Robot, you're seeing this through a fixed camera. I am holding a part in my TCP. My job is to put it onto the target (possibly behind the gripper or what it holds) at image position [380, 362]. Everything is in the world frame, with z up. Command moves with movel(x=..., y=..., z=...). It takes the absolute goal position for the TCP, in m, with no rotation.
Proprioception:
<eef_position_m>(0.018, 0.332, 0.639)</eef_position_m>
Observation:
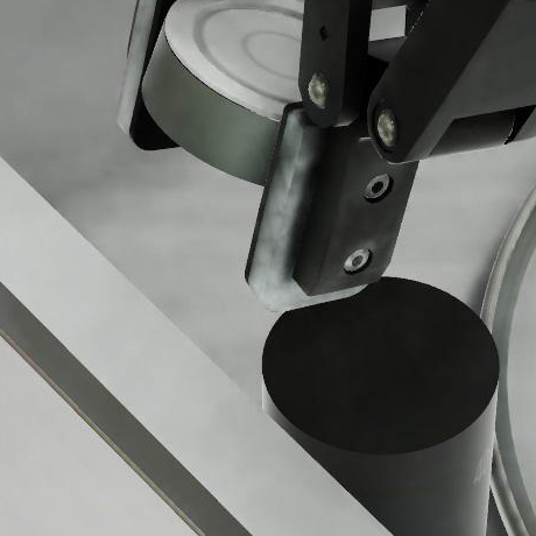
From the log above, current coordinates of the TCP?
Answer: (0.018, 0.332, 0.639)
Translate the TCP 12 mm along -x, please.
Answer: movel(x=0.006, y=0.332, z=0.639)
